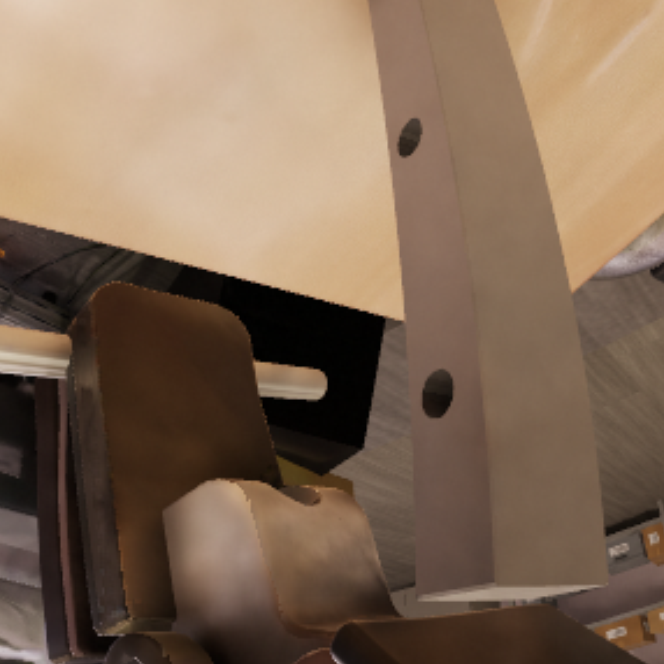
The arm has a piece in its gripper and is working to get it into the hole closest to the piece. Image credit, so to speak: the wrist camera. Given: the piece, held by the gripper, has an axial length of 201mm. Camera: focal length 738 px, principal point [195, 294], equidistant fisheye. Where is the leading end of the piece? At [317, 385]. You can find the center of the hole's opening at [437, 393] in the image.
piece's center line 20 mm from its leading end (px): [205, 374]
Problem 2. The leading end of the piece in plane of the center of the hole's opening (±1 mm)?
no
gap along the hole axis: 22.3 mm
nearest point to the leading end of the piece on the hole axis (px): [315, 369]
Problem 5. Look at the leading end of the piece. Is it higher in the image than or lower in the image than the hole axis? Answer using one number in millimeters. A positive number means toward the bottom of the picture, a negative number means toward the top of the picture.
2.1
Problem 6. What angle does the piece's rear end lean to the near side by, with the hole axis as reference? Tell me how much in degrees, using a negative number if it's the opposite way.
18.3
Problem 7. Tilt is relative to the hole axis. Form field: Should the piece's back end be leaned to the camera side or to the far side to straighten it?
The back end should be leaned 18.3° to the far side.
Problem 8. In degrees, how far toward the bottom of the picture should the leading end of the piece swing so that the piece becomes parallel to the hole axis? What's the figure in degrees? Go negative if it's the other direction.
3.8
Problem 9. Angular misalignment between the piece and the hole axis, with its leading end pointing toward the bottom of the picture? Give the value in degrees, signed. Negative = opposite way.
-3.8
